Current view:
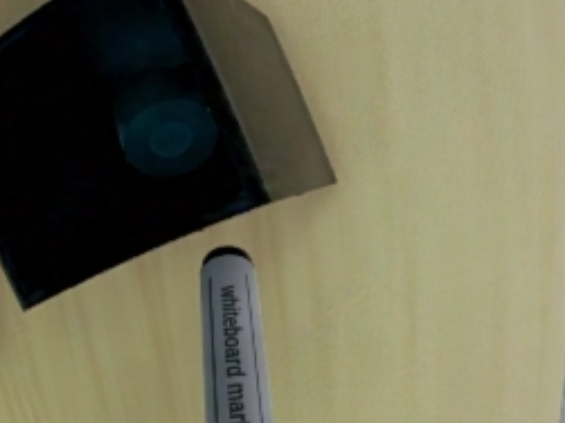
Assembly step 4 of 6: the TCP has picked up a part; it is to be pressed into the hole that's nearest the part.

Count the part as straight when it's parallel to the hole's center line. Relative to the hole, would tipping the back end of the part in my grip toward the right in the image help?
Yes
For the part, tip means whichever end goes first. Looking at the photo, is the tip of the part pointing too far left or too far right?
It's pointing too far right.
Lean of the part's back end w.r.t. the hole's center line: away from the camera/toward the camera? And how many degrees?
7 degrees toward
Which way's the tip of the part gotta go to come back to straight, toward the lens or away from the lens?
Toward
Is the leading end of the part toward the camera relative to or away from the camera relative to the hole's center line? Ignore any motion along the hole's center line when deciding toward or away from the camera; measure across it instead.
toward
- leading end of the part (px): (227,262)
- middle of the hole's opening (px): (171,139)
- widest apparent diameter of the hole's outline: 44 px
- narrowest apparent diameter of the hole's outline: 35 px
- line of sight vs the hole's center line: 32 degrees
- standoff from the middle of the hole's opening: 87.2 mm
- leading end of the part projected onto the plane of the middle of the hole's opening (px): (170,126)
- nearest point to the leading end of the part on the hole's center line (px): (226,277)
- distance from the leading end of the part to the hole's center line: 6.5 mm
